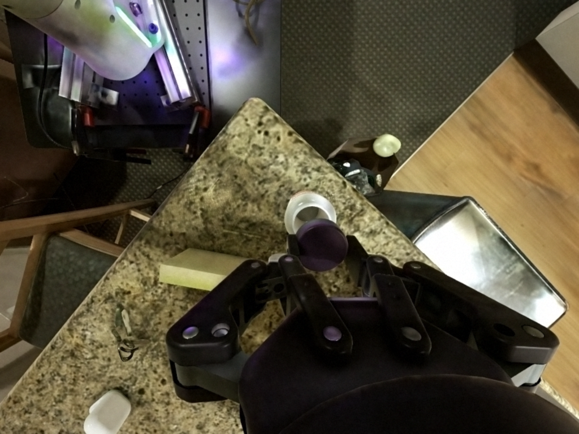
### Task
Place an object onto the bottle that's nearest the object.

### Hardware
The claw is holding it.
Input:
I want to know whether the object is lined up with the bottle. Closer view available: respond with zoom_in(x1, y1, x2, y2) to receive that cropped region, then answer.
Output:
zoom_in(250, 170, 370, 290)
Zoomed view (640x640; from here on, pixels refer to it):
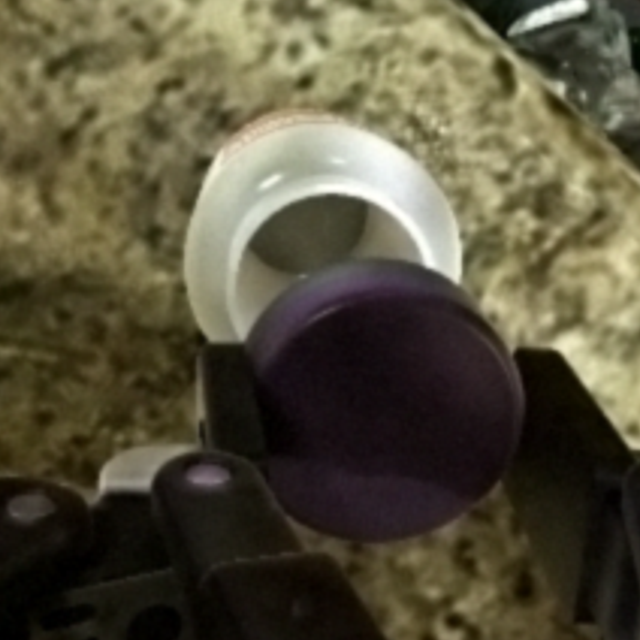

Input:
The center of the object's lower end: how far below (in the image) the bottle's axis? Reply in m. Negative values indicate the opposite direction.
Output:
0.0105

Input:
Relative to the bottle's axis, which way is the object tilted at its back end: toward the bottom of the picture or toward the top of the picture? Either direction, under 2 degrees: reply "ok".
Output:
down

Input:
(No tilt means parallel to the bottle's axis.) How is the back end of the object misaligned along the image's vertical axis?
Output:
Tilted down

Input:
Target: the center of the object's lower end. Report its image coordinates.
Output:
(367, 382)

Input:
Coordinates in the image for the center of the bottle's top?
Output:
(331, 288)

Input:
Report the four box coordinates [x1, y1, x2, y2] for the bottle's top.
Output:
[227, 184, 437, 390]

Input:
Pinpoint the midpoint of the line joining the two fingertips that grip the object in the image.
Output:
(370, 403)

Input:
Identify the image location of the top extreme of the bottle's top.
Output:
(332, 182)

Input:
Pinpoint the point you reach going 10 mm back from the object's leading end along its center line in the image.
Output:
(380, 413)

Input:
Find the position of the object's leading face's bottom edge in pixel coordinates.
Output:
(360, 498)

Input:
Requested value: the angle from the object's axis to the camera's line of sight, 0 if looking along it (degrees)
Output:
28

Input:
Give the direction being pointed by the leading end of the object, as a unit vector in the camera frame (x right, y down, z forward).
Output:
[-0.05, -0.33, 0.94]

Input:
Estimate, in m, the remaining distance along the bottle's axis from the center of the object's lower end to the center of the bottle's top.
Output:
Hard to tell when looking along the axis: roughly 0.0130 to 0.0340 m. A side view would help.

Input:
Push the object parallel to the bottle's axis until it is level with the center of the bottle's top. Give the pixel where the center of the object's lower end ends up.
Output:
(356, 352)
